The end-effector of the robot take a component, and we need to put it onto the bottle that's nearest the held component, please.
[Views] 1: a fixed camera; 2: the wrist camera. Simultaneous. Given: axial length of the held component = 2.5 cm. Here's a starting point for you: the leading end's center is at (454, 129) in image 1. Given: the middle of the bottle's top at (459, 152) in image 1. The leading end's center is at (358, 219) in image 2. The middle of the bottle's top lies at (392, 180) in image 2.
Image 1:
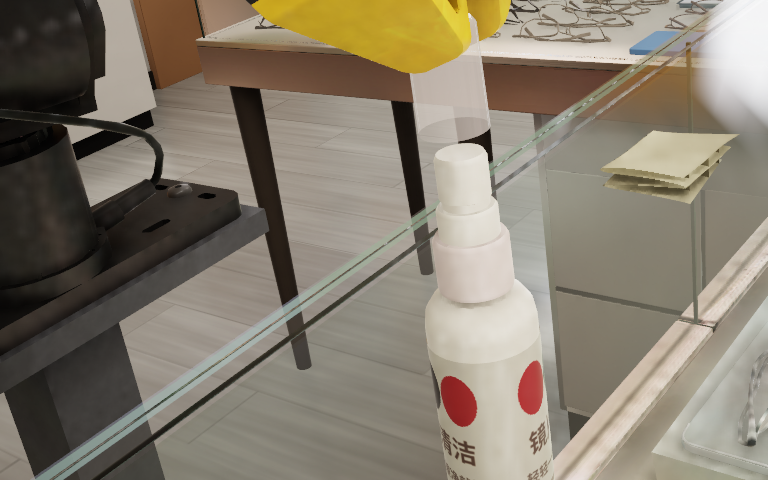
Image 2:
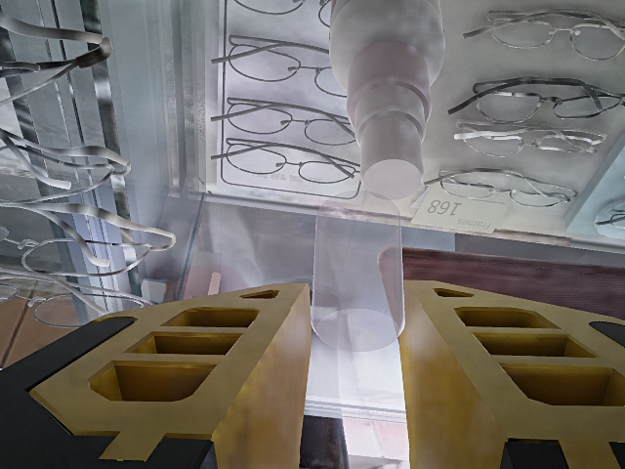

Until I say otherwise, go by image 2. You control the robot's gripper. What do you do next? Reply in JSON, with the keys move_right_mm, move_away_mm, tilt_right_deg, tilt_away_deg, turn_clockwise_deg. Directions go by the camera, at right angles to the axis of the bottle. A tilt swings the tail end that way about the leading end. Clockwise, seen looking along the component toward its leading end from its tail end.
{"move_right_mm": 6.8, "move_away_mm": -2.3, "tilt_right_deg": 0, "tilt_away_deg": 1, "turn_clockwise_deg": 0}
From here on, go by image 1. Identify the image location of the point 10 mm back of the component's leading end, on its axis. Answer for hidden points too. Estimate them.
(448, 87)
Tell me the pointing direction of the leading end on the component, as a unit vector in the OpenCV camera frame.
[0.16, 0.90, 0.41]
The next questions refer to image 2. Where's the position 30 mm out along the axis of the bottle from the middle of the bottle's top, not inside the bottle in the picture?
(397, 307)
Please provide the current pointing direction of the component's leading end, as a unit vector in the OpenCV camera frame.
[0.05, -0.76, 0.65]
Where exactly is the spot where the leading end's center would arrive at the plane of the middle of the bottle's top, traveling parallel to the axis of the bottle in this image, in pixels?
(358, 189)
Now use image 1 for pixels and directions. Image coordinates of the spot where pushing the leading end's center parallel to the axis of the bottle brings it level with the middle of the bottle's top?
(458, 163)
